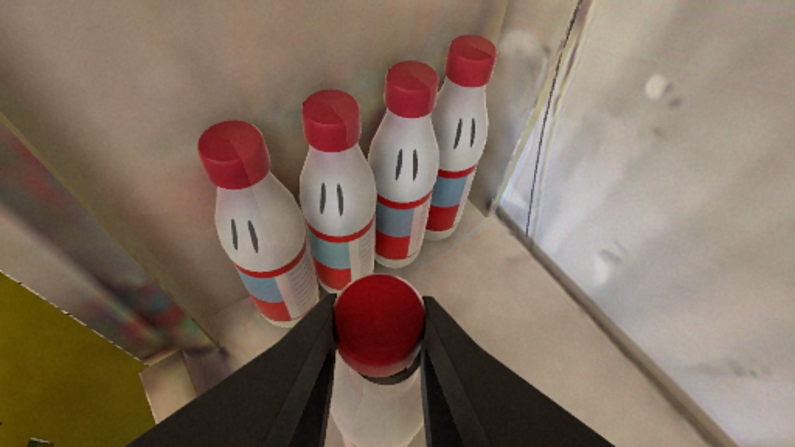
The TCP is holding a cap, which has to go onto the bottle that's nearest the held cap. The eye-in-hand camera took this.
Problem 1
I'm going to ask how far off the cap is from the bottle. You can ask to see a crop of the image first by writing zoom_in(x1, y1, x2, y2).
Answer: zoom_in(270, 210, 470, 410)
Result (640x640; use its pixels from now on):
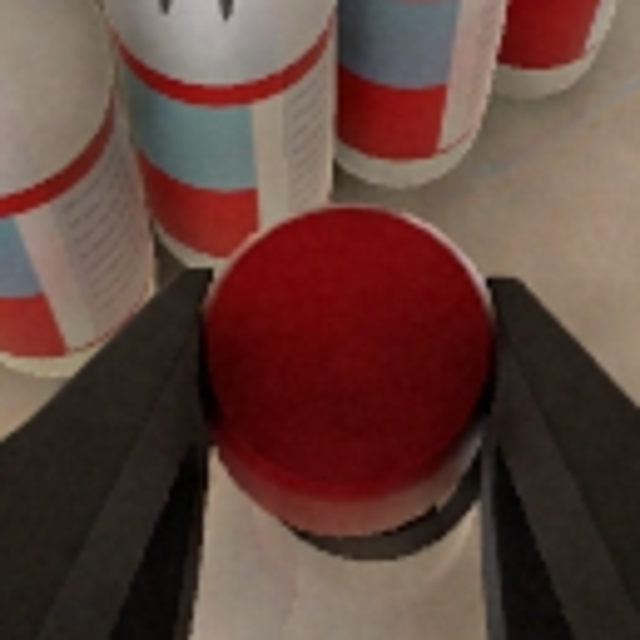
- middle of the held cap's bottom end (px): (347, 387)
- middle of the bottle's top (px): (371, 435)
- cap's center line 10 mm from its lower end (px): (348, 355)
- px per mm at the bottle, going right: 11.4
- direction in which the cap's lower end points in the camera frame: [-0.05, 0.49, 0.87]
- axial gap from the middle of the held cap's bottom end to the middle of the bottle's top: 2 mm
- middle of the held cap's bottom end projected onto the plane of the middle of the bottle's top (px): (346, 393)

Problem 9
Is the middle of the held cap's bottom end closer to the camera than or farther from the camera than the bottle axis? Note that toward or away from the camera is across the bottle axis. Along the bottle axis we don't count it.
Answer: farther

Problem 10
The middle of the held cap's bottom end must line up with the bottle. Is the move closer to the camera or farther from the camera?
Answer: closer
